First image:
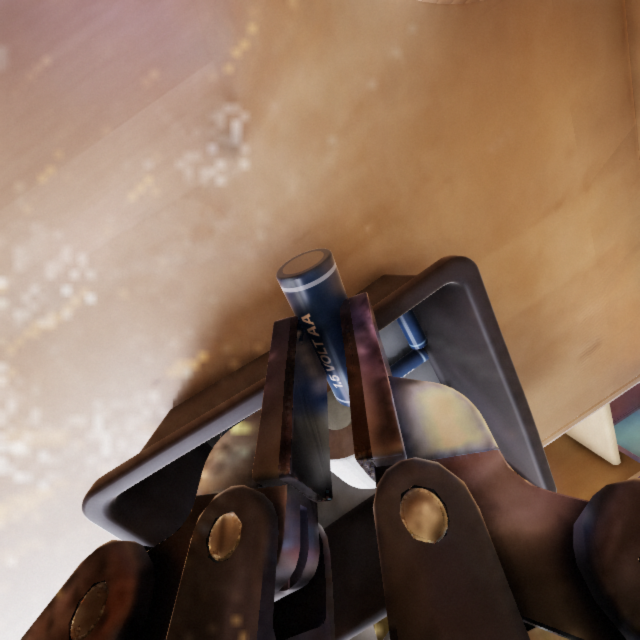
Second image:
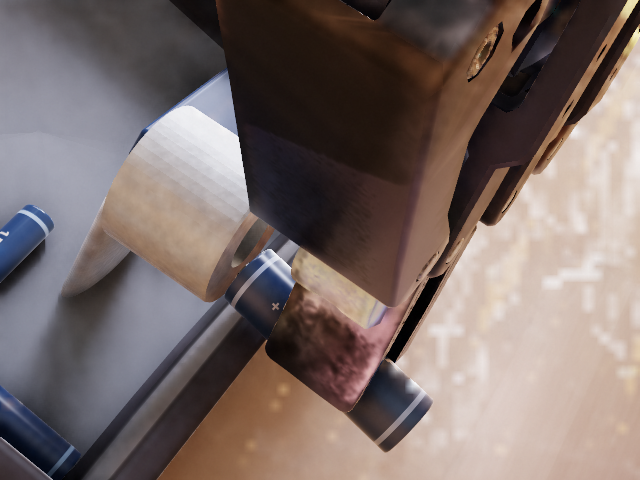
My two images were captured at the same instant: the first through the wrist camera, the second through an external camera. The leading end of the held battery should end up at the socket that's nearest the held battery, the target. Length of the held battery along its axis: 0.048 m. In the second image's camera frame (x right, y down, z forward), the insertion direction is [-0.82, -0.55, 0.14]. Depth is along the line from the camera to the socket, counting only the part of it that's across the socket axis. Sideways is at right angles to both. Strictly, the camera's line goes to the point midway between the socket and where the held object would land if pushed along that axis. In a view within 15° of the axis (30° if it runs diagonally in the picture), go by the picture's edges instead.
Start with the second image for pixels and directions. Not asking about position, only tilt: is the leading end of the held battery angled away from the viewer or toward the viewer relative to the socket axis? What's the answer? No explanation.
Away

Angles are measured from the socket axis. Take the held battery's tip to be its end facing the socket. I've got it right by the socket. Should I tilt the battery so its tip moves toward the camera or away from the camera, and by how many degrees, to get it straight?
Tip toward the camera, 2.0°

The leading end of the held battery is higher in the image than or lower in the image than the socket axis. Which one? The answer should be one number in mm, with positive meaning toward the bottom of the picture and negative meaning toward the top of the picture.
+6.6

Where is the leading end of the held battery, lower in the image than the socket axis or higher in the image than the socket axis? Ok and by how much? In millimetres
Lower, 6.6 mm

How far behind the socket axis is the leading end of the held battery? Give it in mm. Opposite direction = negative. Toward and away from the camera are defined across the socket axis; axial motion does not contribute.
-5.3

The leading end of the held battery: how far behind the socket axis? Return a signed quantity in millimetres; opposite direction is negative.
-5.3

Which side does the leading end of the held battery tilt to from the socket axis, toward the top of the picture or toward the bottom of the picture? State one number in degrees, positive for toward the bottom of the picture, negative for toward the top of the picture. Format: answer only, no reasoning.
-8.7

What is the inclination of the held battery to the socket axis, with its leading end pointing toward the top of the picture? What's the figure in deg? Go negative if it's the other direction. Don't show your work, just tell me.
+8.7

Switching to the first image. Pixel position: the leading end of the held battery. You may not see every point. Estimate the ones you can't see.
[356, 390]

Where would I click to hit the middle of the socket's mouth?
[338, 406]

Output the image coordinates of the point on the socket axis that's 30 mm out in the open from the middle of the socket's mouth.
[293, 354]

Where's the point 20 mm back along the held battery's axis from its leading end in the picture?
[337, 347]

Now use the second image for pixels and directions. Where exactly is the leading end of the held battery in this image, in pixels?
[243, 270]

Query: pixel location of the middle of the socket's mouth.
[251, 239]

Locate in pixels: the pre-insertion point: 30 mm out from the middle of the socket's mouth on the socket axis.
[364, 315]

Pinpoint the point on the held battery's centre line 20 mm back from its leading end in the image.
[310, 334]

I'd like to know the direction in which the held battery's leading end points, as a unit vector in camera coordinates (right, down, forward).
[-0.73, -0.66, 0.18]

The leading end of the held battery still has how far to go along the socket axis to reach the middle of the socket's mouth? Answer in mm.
3.4 mm

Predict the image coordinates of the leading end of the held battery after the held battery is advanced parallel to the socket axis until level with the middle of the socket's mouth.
[230, 261]

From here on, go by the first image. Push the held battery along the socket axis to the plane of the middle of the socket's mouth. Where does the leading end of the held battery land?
[360, 395]

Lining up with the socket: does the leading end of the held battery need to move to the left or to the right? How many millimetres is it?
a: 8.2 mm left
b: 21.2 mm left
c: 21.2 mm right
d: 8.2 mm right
a

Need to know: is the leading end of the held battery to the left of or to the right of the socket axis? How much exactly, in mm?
Right, 8.2 mm

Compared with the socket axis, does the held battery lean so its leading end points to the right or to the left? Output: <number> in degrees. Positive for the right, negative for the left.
-8.7

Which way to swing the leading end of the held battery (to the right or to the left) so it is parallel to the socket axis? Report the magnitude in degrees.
Right, 8.7°
